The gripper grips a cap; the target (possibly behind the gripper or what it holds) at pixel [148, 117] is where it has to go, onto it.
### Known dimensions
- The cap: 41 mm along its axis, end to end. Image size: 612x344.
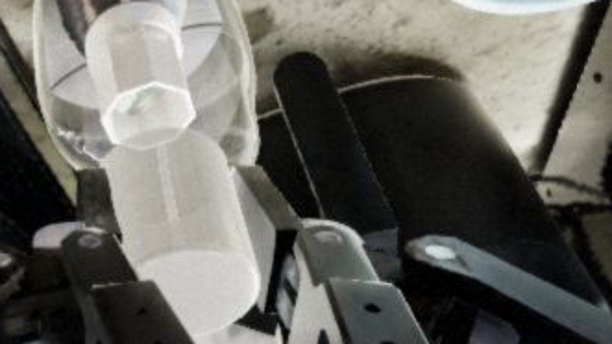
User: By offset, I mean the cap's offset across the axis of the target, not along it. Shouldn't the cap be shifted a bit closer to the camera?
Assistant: No

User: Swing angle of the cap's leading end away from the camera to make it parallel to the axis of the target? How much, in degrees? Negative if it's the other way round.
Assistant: -9

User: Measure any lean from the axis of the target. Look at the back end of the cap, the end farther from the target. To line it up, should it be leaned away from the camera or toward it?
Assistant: Away
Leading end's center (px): (160, 179)
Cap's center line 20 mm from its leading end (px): (172, 232)
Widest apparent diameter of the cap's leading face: 133 px
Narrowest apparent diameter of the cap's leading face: 97 px
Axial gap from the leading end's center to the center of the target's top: 33.2 mm
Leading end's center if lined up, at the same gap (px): (167, 199)
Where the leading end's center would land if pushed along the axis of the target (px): (142, 96)
